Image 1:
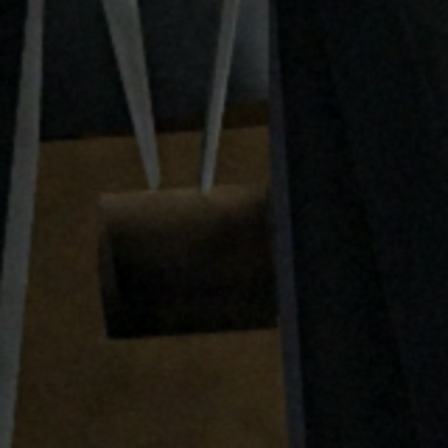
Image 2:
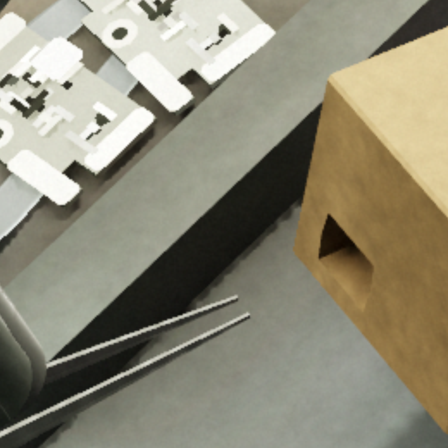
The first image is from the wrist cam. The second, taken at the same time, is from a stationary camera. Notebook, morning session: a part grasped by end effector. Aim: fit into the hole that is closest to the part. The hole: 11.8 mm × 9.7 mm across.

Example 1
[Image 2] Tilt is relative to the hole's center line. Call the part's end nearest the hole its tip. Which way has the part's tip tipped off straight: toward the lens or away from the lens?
Toward the lens, by 5°.

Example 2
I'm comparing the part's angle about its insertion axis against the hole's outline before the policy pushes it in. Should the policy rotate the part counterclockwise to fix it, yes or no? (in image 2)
Yes.

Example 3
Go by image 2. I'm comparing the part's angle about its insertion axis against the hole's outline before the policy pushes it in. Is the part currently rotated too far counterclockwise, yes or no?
No.
